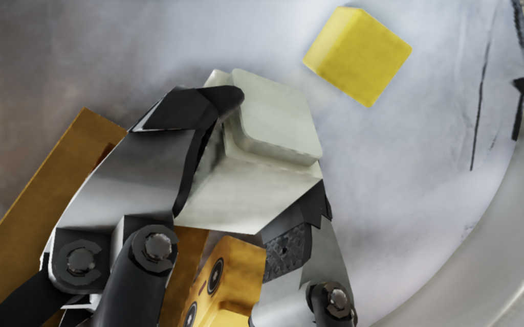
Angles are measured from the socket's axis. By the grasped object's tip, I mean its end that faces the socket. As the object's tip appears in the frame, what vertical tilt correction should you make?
Tip tilted up
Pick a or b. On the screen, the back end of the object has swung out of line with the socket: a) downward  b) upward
b
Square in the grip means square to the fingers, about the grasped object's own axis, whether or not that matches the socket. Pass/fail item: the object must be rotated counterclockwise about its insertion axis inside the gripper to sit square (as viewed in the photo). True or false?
False
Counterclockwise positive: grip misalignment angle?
+9°
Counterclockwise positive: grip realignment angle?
-9°
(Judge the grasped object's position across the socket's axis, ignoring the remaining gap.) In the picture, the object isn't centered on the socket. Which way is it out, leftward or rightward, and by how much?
Rightward, 20.4 mm
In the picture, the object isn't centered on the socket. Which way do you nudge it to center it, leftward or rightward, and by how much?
Leftward, 20.4 mm
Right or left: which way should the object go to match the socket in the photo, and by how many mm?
Left, 20.4 mm
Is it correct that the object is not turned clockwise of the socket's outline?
Yes
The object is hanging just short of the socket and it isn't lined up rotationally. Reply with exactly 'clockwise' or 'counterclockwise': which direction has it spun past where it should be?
counterclockwise
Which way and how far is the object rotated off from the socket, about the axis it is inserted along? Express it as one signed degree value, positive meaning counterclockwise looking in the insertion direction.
+20°
